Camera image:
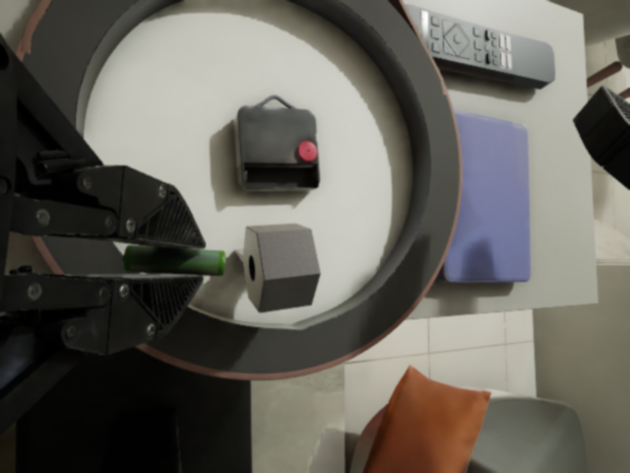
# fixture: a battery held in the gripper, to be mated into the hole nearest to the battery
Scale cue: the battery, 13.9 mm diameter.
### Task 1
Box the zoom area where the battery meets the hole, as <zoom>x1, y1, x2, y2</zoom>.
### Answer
<zoom>100, 150, 290, 340</zoom>
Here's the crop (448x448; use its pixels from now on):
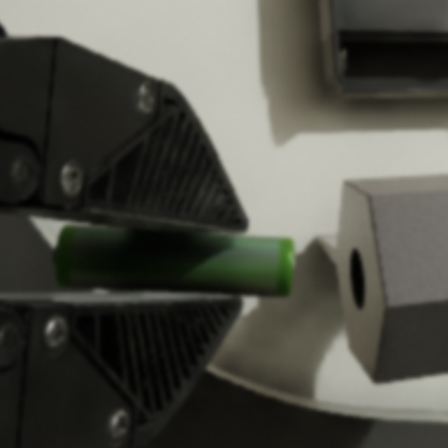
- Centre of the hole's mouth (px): [357, 278]
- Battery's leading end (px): [293, 267]
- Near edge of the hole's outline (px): [364, 278]
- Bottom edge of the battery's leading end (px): [291, 298]
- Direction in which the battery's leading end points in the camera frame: [0.96, 0.07, 0.26]

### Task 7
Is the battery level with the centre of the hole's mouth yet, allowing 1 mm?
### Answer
No
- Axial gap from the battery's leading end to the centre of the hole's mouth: 14.7 mm
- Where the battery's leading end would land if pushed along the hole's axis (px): [356, 261]

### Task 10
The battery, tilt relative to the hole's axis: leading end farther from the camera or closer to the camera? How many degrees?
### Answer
Closer, 6.6°

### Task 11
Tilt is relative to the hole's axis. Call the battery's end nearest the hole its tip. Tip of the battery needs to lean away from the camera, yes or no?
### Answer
Yes

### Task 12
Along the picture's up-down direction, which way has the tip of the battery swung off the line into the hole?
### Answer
Downward

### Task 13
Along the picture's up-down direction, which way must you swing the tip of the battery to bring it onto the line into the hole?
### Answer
Upward
